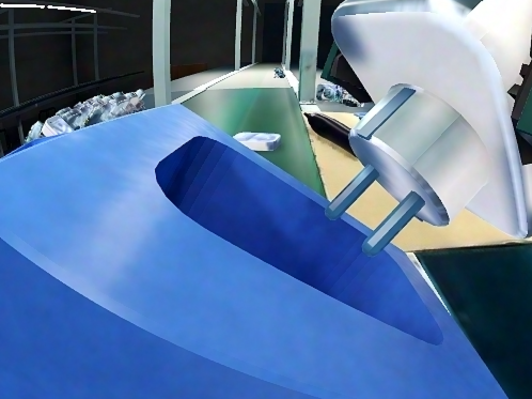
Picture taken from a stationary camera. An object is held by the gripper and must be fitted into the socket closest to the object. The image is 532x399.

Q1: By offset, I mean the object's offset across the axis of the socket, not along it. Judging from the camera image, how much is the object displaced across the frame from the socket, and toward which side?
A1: 6.3 mm toward the right
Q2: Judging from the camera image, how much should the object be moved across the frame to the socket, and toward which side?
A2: 6.3 mm toward the left
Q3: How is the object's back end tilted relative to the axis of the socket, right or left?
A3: right
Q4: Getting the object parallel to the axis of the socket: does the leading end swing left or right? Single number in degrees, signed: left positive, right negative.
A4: -5.5
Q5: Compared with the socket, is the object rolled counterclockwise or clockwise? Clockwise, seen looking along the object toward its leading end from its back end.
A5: counterclockwise
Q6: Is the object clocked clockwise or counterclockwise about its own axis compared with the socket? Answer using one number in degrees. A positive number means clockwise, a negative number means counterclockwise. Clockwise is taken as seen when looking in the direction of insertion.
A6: -18.9
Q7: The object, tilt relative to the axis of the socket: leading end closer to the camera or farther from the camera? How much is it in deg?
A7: closer, 13.3 degrees
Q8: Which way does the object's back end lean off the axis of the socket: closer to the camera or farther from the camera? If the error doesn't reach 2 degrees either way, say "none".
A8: farther
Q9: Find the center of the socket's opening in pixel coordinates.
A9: (316, 231)
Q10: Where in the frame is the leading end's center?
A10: (344, 234)
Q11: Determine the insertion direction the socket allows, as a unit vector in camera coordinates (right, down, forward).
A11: [-0.61, 0.76, 0.24]
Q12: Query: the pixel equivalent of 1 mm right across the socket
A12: 3.8
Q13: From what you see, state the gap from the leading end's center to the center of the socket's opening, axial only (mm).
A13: 4.3 mm
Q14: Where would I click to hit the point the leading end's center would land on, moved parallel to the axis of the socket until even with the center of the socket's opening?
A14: (335, 246)
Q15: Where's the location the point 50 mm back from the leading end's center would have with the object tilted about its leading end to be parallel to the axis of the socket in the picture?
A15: (464, 85)
